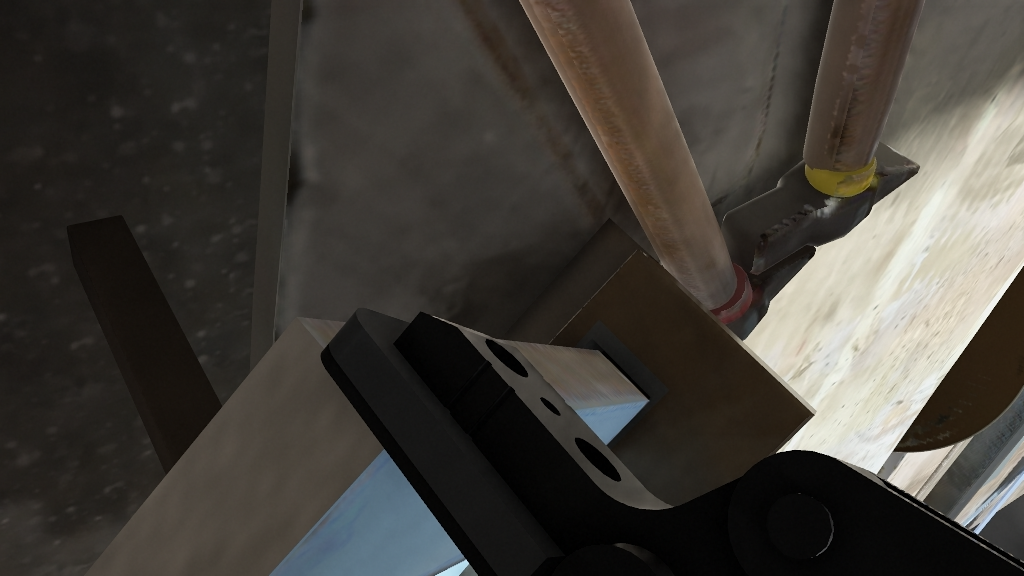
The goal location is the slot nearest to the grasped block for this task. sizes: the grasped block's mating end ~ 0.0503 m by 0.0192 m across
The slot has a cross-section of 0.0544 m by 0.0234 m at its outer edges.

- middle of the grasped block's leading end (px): [561, 441]
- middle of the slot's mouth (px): [554, 435]
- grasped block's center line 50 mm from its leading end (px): [496, 456]
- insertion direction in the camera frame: [0.34, 0.10, 0.94]
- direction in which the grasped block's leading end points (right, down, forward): [0.34, 0.09, 0.94]
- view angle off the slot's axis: 17.3°
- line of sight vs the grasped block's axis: 17.1°
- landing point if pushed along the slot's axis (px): [569, 439]

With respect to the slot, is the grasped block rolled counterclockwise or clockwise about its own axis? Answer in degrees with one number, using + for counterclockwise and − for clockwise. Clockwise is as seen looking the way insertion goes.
0.4

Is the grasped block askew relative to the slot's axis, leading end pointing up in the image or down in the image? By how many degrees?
up, 0.5°

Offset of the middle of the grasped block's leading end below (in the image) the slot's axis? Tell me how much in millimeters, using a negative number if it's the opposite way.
1.9

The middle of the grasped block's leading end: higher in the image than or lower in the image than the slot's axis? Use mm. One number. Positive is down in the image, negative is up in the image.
1.9

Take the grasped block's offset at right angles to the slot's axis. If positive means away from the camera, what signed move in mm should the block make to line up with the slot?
+4.0 mm
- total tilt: 0.5°
